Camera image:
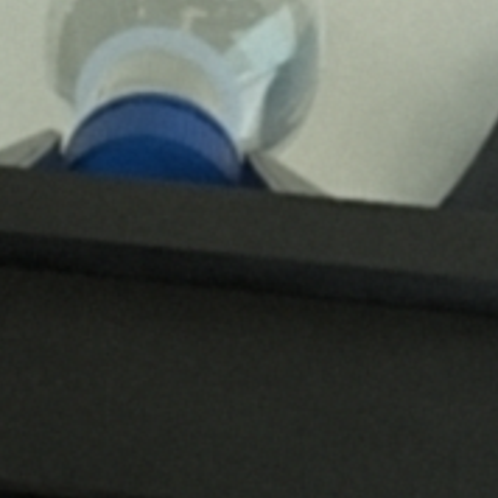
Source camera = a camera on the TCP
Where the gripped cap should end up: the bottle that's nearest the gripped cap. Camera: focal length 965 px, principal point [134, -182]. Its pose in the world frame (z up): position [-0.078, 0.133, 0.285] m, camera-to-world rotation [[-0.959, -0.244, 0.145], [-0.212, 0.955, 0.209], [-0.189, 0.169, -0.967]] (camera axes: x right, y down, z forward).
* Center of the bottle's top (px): [146, 141]
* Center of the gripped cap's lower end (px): [152, 177]
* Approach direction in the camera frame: [0.19, -0.17, 0.97]
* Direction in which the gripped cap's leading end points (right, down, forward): [0.09, -0.17, 0.98]
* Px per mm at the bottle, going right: 5.8
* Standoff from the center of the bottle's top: 10 mm
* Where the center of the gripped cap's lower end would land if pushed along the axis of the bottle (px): [162, 146]
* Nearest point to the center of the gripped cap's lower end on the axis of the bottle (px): [135, 171]

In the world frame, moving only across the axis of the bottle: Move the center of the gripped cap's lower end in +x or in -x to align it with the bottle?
+x

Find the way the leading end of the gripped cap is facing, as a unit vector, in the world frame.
[0.10, 0.03, -0.99]

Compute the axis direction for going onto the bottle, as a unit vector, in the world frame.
[0.00, 0.00, -1.00]
